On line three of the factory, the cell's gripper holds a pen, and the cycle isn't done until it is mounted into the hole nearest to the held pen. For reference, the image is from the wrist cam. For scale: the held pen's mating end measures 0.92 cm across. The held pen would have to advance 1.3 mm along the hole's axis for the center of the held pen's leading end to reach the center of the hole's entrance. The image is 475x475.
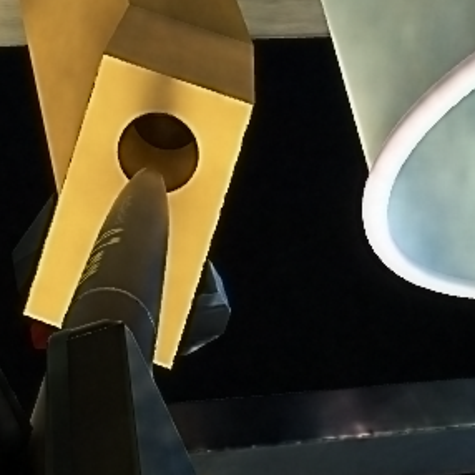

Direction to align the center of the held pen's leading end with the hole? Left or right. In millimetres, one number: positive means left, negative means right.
-0.3
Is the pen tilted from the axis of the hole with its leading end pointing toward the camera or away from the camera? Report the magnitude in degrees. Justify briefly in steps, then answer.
If it were straight, the pen would be seen about 18° from end-on
It's seen about 14° from end-on
Its tail end leans 18 - 14 = 4° toward the camera, so its leading end points away from the camera
Answer: 4° away
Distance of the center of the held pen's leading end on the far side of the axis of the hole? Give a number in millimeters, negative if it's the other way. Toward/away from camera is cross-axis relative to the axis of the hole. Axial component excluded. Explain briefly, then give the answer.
Leading end at x=148, y=183, hole at x=157, y=153
Gap along the axis ≈ 1.3 mm
Pushed straight in, it lands at x=149, y=180
Its miss has a component of 29.0 px away from the camera
Scale that way ≈ 5.85 px/mm
Offset = 29.0 / 5.85 = 5.0 mm
Answer: 5.0
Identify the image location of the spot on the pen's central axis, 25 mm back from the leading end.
x=138, y=224
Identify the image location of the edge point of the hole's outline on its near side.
x=167, y=113
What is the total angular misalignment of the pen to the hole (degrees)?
4
